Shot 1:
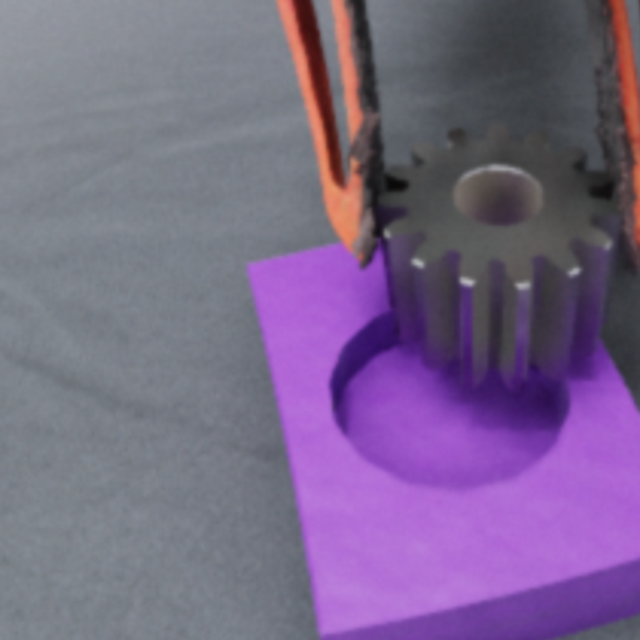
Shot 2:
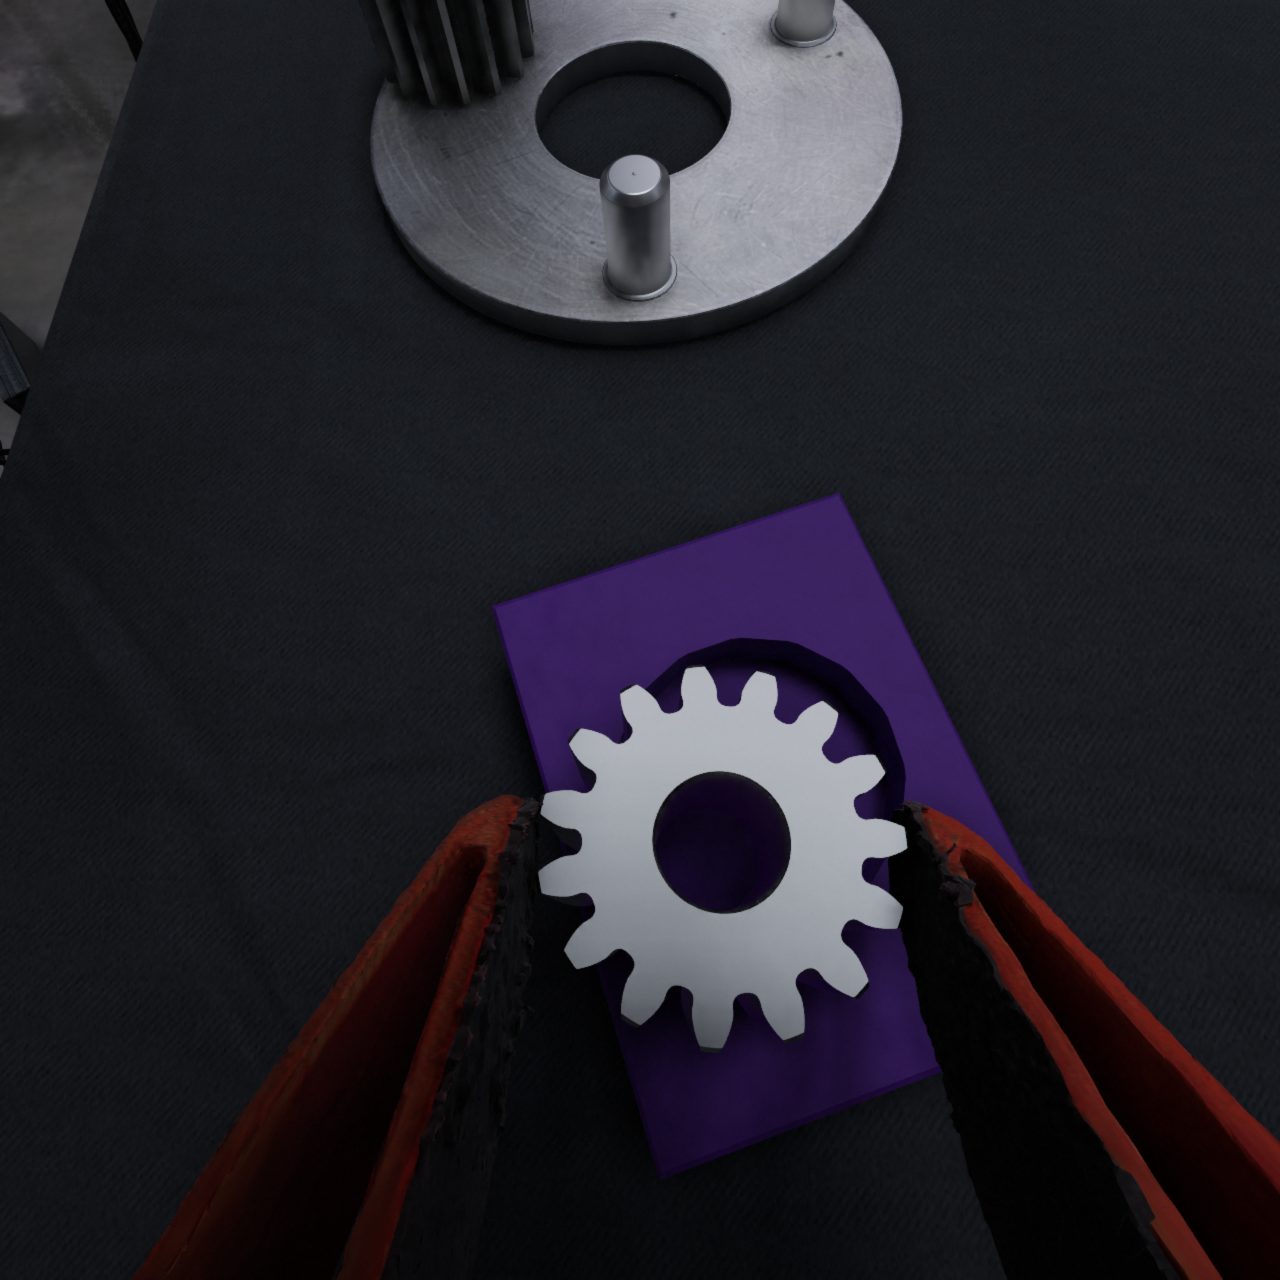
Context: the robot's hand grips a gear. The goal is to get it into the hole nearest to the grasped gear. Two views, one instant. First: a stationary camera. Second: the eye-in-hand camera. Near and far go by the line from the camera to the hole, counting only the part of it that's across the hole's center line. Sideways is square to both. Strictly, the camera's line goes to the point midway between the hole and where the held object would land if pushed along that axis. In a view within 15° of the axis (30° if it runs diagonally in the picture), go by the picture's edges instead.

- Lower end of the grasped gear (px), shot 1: (498, 302)
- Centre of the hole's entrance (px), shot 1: (450, 384)
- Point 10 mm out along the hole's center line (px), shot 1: (451, 346)
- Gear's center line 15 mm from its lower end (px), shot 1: (499, 242)
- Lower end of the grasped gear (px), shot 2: (704, 862)
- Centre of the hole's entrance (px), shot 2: (759, 773)
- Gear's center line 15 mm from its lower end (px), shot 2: (713, 850)
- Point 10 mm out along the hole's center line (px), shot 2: (766, 762)
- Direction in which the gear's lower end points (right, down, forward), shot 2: [0.01, 0.37, 0.93]
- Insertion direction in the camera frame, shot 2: [0.04, 0.33, 0.94]
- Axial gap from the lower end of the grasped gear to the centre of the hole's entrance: 7.6 mm
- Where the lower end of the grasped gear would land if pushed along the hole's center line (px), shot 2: (702, 864)
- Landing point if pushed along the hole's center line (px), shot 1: (496, 331)
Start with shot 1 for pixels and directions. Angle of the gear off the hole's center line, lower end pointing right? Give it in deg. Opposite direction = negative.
2
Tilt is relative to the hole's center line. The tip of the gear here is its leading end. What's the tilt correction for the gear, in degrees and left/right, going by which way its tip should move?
2° left
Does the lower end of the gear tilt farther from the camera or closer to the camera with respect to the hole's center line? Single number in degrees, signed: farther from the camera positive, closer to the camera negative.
3
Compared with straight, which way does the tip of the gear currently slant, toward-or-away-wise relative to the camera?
Away from the camera
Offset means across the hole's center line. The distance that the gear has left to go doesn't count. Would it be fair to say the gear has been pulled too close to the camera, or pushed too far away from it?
pushed
